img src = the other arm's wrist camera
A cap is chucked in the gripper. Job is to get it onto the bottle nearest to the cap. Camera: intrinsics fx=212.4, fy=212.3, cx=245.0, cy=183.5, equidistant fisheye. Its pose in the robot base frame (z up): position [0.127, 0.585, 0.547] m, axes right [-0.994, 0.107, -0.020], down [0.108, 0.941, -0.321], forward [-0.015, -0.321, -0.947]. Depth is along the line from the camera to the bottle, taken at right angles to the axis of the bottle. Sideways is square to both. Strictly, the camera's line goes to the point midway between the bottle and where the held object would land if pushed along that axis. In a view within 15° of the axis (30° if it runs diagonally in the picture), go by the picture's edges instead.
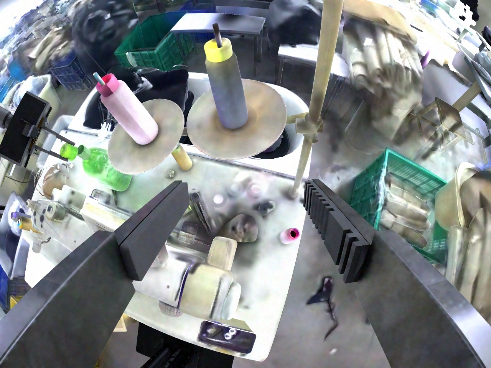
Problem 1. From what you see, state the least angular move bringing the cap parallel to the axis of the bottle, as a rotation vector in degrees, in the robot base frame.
[3, -2, 0]

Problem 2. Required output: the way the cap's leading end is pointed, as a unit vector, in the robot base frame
[-0.04, -0.06, -1.00]

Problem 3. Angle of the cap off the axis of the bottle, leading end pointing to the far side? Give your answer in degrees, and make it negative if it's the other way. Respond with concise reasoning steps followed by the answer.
If it were straight, the cap would be seen about 54° from end-on
It's seen about 54° from end-on
Its back end leans 54 - 54 = 0°
Final answer: 0

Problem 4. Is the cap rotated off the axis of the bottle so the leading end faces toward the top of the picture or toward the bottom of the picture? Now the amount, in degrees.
up, 4°

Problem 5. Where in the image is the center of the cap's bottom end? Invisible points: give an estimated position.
(73,153)

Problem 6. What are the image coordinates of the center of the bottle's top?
(80,149)

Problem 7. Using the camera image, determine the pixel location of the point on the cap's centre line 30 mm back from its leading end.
(65,149)

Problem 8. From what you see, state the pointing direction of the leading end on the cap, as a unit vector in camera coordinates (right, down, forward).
[0.06, 0.26, 0.96]

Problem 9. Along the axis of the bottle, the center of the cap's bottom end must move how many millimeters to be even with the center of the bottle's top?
Hard to tell from this far: probably 0 to 32 mm. A closer look would help.

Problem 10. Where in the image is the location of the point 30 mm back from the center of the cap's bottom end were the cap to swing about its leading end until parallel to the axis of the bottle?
(65,148)

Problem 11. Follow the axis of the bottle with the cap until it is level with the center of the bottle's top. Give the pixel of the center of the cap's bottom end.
(74,154)

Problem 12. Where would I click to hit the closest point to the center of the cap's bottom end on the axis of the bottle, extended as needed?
(79,149)
